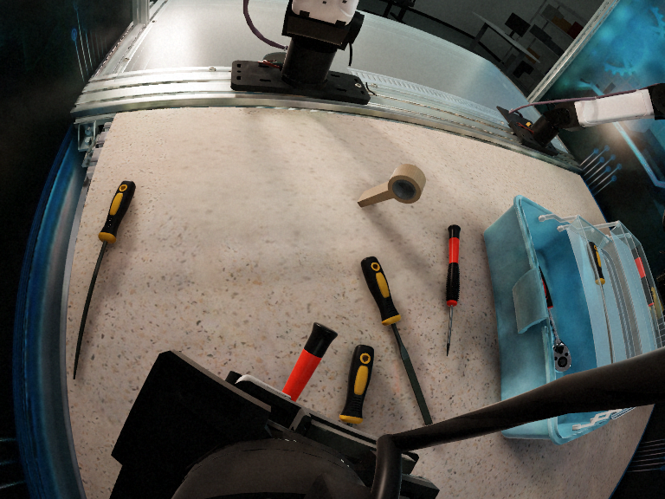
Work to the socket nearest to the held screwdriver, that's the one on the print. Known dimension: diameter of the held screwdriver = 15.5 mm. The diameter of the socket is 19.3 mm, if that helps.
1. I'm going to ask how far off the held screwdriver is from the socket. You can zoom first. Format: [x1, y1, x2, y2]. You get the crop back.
[180, 100, 540, 460]
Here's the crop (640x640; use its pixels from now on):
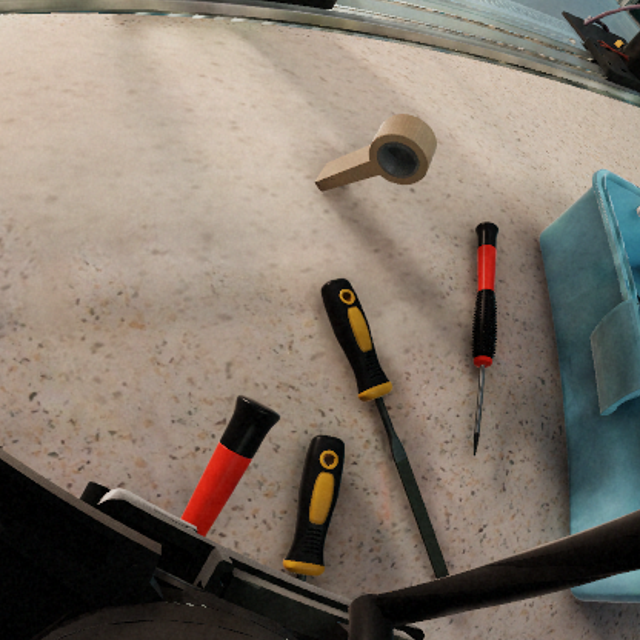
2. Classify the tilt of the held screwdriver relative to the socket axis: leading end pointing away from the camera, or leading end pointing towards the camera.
Towards
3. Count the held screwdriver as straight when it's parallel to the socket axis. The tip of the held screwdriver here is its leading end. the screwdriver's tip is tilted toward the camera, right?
yes
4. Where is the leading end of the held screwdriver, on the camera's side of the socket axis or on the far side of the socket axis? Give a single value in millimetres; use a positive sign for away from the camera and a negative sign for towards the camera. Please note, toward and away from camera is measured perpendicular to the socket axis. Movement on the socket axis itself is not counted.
-11
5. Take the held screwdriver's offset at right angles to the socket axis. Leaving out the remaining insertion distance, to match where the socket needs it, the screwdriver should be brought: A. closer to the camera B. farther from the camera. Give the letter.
B
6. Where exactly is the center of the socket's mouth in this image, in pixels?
(397, 160)
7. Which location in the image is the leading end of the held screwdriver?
(261, 403)
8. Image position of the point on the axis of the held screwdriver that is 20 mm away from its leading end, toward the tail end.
(231, 457)
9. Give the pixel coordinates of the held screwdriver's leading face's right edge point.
(282, 414)
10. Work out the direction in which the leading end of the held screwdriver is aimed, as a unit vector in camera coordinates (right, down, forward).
[0.46, -0.87, 0.19]
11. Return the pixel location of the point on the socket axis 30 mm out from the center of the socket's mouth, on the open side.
(379, 197)
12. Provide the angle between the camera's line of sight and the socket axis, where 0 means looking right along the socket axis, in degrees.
40
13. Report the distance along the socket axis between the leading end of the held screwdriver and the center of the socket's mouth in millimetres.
147 mm
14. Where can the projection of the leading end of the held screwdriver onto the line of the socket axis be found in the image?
(265, 418)
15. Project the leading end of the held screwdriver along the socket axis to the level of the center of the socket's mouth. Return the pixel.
(399, 141)
